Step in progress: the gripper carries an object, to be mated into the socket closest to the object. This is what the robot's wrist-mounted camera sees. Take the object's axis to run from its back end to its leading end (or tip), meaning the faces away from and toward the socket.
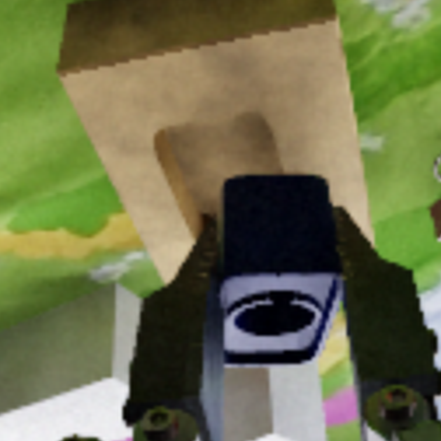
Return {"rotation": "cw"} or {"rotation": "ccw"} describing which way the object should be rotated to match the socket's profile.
{"rotation": "ccw"}
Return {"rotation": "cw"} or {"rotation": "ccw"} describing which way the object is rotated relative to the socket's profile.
{"rotation": "cw"}
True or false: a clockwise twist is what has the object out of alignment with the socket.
True
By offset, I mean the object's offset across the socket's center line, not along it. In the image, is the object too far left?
No
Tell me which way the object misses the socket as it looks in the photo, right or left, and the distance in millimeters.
Right, 8.0 millimeters
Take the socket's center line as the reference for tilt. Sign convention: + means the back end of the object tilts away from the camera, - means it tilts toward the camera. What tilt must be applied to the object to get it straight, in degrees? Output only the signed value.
-6
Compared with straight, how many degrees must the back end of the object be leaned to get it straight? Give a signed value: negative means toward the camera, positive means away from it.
-6°
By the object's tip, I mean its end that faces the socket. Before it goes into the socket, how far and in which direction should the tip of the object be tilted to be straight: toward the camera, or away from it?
6° away from the camera
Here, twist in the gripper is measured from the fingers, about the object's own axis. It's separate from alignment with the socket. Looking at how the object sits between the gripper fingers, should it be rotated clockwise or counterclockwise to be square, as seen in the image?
Counterclockwise
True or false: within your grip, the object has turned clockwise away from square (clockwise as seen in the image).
True
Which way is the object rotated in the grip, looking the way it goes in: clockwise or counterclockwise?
clockwise
